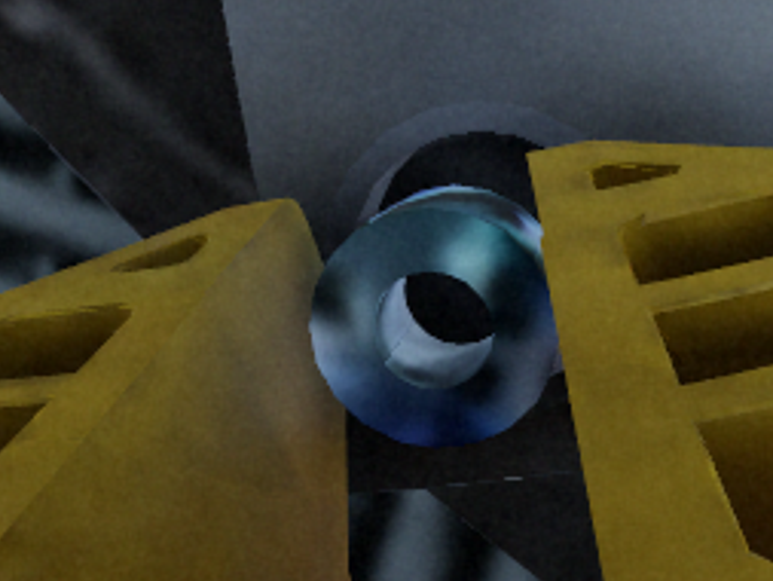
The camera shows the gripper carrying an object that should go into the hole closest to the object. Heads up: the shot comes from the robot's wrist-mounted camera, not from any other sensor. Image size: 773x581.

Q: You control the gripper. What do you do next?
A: It's lined up and straight, so slide it straight in.
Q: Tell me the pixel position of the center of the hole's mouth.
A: (483,264)
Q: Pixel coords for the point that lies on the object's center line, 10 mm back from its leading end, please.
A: (438,320)
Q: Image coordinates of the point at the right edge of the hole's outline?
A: (619,268)
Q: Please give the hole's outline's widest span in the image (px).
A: 267
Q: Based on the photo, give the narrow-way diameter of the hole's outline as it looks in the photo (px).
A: 254
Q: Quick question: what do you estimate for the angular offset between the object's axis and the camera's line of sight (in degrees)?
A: 15
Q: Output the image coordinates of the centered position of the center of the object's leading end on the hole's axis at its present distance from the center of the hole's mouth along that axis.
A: (474,277)
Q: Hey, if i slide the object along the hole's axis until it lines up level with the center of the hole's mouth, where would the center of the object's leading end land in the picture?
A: (468,278)
